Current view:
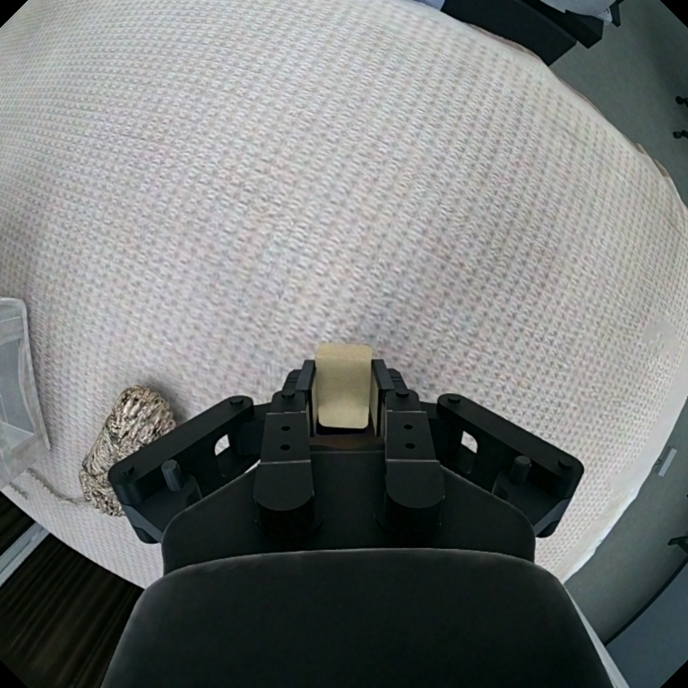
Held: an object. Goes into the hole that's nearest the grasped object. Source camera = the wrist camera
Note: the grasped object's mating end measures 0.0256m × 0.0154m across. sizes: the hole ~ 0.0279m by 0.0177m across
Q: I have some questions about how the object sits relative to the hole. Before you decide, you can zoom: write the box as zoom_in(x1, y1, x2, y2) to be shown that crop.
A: zoom_in(280, 320, 420, 460)
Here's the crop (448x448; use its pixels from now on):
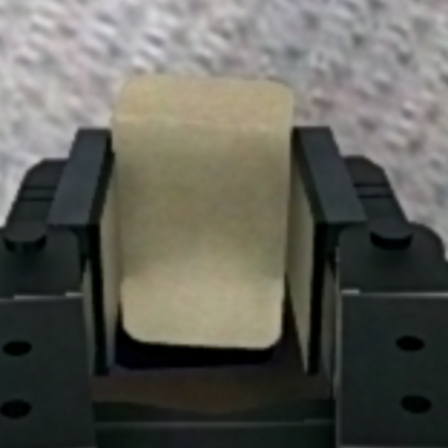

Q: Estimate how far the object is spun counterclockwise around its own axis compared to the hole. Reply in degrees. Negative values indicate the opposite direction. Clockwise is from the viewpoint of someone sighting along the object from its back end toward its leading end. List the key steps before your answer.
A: Across its leading end, its midline runs from (127, 312) to (281, 322)
Matched to the hole, that would run from (126, 320) to (280, 315)
So it's rolled about 8° clockwise
Answer: -8

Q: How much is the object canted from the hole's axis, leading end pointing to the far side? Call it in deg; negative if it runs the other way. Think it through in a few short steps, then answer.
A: Leading end at (203, 318)
30 mm back along its center line: (203, 166)
If it were straight, that would be at (202, 170)
The difference has a component of 3.8 px to the far side
At about 4.0 px/mm, that's 3.8 / 4.0 = 1.0 mm
Its back end leans asin(1.0 / 30) = 2° that way, so its leading end points to the near side
Answer: -2

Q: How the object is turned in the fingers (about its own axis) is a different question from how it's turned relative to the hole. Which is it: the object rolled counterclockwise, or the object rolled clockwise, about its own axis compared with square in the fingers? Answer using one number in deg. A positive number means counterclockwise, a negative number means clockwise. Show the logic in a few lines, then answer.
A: Across its leading end, its midline runs from (127, 312) to (281, 322)
Square in the fingers, that would run from (126, 318) to (281, 316)
So it's rolled about 7° clockwise
Answer: -7
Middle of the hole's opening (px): (193, 328)
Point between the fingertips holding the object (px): (204, 203)
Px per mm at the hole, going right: 6.1
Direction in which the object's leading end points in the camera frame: [0.00, 0.87, 0.49]
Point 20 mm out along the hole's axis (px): (191, 236)
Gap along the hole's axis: 2.4 mm
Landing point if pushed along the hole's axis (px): (204, 328)
